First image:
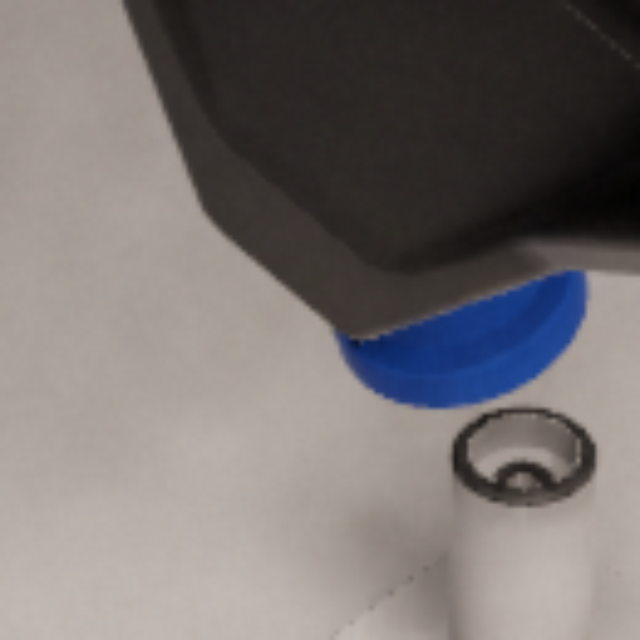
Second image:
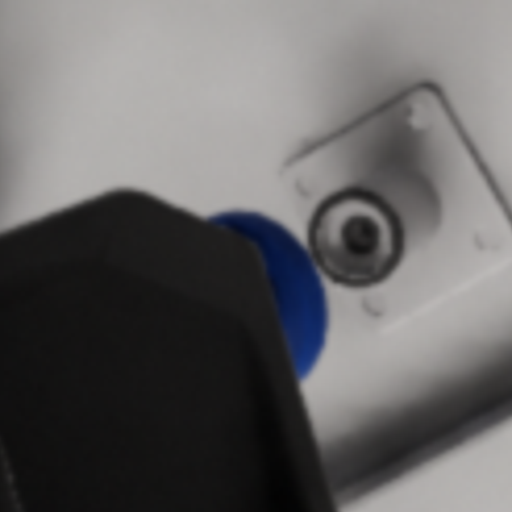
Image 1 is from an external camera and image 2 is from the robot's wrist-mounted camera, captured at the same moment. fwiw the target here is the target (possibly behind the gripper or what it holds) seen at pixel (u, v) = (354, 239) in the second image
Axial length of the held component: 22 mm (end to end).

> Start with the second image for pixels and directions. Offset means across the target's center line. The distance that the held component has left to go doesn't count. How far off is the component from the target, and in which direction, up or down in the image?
2.7 mm down

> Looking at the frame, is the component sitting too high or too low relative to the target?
Too low

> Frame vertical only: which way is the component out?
Toward the bottom

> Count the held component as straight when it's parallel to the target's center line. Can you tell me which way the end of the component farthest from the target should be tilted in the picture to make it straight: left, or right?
Right

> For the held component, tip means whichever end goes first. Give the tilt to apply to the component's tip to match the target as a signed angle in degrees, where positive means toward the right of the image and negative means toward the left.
-15°

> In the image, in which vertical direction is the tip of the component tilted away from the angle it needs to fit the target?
Up

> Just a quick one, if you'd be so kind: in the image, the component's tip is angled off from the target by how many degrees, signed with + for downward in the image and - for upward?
-3°

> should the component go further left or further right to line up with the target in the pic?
further right

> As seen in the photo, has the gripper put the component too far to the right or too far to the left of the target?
It has put it too far to the left.
